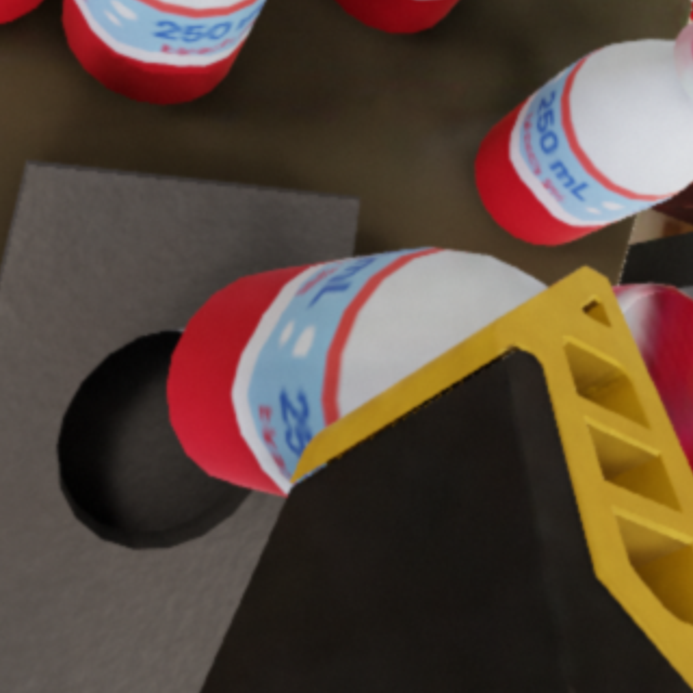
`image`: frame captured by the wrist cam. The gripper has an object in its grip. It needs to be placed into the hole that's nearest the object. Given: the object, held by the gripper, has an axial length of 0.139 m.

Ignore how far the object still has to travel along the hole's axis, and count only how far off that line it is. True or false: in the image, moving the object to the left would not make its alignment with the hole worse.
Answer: True
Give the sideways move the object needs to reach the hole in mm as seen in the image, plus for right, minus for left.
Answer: -17 mm
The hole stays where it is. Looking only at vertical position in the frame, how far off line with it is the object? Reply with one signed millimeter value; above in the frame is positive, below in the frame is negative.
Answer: +13 mm
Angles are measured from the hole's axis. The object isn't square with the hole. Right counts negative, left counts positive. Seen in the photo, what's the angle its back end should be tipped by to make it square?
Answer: 13°
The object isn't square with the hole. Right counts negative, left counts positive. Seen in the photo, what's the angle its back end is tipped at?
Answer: -13°
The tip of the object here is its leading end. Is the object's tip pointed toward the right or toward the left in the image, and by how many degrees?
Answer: Toward the left, 13°
